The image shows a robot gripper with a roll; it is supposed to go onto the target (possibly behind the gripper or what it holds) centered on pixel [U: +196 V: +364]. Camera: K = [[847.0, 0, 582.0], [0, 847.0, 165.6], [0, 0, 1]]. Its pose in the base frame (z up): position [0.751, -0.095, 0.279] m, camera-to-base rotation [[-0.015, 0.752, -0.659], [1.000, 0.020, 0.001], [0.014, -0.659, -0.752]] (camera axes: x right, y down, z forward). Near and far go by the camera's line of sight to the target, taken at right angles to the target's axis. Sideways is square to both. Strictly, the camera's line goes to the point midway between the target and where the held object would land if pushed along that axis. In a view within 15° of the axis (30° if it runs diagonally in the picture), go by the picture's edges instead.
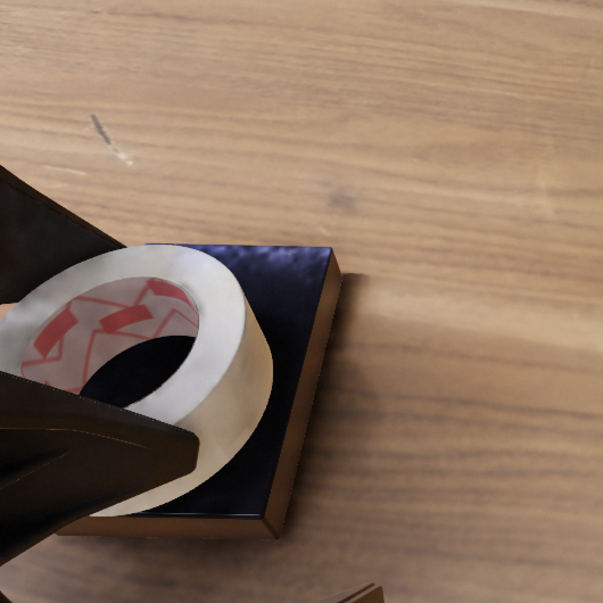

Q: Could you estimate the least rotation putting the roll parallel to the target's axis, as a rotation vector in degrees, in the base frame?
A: [-1, 4, 0]

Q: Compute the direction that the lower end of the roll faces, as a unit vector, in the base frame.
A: [0.08, 0.03, -1.00]

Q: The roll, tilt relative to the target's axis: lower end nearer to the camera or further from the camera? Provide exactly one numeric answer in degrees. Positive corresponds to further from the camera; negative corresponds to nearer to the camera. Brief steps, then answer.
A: If it were straight, the roll would be seen about 36° from end-on
It's seen about 40° from end-on
Its tail end leans 40 - 36 = 4° further from the camera, so its lower end points nearer to the camera
Answer: -4

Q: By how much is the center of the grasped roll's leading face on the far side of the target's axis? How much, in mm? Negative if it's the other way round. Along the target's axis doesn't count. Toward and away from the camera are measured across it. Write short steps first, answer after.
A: Lower end at [151, 398], target at [196, 364]
Gap along the axis ≈ 16.5 mm
Pushed straight on, it lands at [172, 424]
Its miss has a component of 35.1 px nearer to the camera
Scale that way ≈ 2.72 px/mm
Offset = 35.1 / 2.72 = 12.9 mm
Answer: -12.9

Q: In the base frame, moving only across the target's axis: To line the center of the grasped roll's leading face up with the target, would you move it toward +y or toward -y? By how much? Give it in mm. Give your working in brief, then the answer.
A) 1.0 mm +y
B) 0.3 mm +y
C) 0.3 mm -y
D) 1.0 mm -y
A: Move to the right ≈ 14.7 mm, along [-0.72, 0.70, 0.00]
Move further from the camera ≈ 12.9 mm, along [-0.70, -0.72, 0.00]
y: 14.7 × 0.7 + 12.9 × -0.72 = 1.0 mm
Answer: A

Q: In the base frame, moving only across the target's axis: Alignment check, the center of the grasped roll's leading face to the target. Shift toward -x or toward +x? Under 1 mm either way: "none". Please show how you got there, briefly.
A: Move to the right ≈ 14.7 mm, along [-0.72, 0.70, 0.00]
Move further from the camera ≈ 12.9 mm, along [-0.70, -0.72, 0.00]
x: 14.7 × -0.72 + 12.9 × -0.7 = -19.6 mm
Answer: -x

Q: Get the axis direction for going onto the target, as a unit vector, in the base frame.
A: [0.00, 0.00, -1.00]

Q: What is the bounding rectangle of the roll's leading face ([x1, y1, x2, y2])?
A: [21, 302, 273, 517]

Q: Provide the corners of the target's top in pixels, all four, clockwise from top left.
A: [143, 241], [333, 245], [263, 519], [23, 514]

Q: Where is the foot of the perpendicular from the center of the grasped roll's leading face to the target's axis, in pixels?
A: [178, 337]

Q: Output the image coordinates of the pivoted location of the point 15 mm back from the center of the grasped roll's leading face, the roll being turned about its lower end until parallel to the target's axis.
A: [131, 373]

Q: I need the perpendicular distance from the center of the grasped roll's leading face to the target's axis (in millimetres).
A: 19.6
